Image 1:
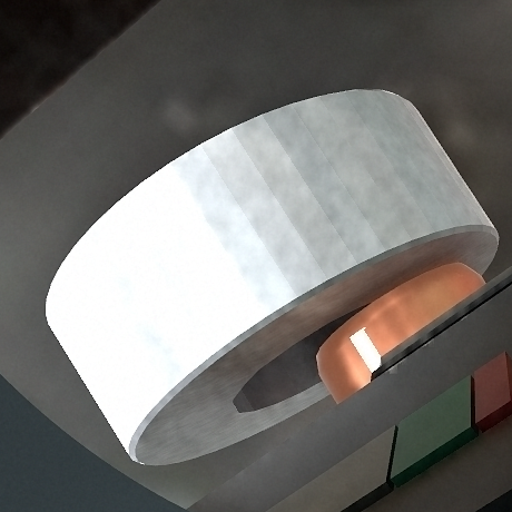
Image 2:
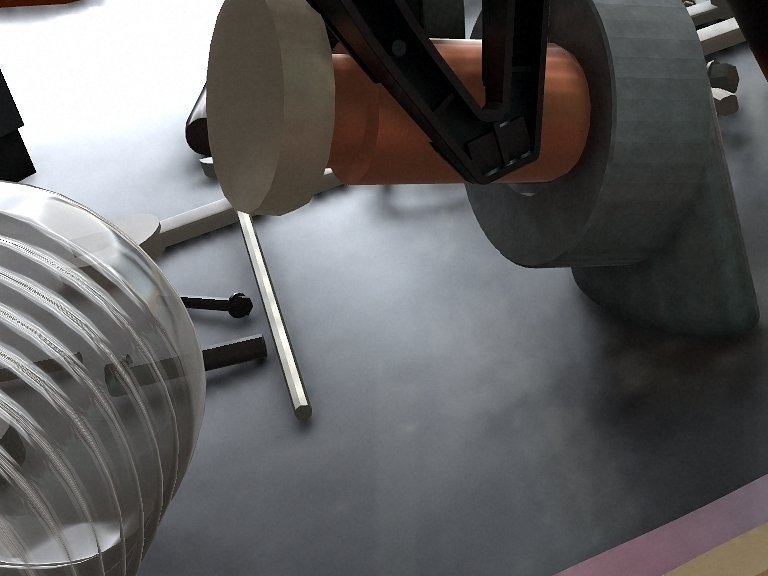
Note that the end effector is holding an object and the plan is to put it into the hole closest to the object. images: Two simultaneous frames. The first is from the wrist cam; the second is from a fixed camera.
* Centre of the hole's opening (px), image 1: x=325, y=354
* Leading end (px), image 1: x=392, y=313
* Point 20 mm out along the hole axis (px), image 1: x=401, y=473
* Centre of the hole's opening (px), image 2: x=527, y=116
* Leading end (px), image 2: x=555, y=112
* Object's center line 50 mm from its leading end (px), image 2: x=308, y=111
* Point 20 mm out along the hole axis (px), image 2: x=436, y=115
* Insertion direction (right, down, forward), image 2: [0.90, -0.04, 0.43]
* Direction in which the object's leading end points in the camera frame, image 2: [0.91, -0.04, 0.42]
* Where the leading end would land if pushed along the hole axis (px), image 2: x=560, y=112
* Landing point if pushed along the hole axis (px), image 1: x=387, y=306
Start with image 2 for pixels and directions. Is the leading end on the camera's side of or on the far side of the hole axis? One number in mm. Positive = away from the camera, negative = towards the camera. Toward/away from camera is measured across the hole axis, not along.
-11.8
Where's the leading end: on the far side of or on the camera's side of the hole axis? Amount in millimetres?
Camera's side, 11.8 mm
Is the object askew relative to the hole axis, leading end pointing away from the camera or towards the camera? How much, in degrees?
0°
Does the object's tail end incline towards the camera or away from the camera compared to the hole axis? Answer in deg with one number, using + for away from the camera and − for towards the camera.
0
